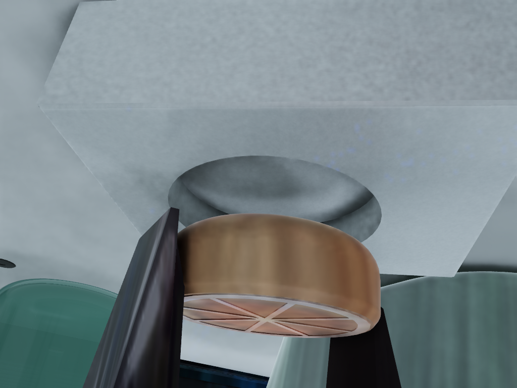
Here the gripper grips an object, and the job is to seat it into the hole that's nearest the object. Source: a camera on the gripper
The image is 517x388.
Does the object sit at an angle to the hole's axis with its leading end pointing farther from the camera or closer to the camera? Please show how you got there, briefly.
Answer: Leading end at [272, 243]
20 mm back along its center line: [266, 318]
If it were straight, that would be at [265, 317]
The difference has a component of 1.9 px farther from the camera
At about 1.08 px/mm, that's 1.9 / 1.08 = 1.8 mm
Its tail end leans asin(1.8 / 20) = 5° that way, so its leading end points closer to the camera
Answer: Closer
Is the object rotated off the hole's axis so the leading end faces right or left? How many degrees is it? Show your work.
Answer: Leading end at [272, 243]
20 mm back along its center line: [266, 318]
If it were straight, that would be at [265, 317]
The difference has a component of 0.4 px right
At about 3.99 px/mm, that's 0.4 / 3.99 = 0.1 mm
Its tail end leans asin(0.1 / 20) = 0° that way
Answer: 0°
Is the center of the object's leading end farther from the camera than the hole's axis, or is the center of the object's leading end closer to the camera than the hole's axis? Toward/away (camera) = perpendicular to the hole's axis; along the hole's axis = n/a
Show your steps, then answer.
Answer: Leading end at [272, 243], hole at [273, 215]
Gap along the axis ≈ 9.7 mm
Pushed straight in, it lands at [275, 211]
Its miss has a component of 4.2 px closer to the camera
Scale that way ≈ 1.63 px/mm
Offset = 4.2 / 1.63 = 2.6 mm
Answer: Closer
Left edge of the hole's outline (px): [168, 205]
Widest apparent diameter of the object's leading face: 180 px
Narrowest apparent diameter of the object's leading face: 59 px
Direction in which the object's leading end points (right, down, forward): [0.10, -0.90, 0.42]
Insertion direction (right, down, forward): [0.10, -0.86, 0.49]
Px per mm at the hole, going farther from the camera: 1.6
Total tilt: 5°
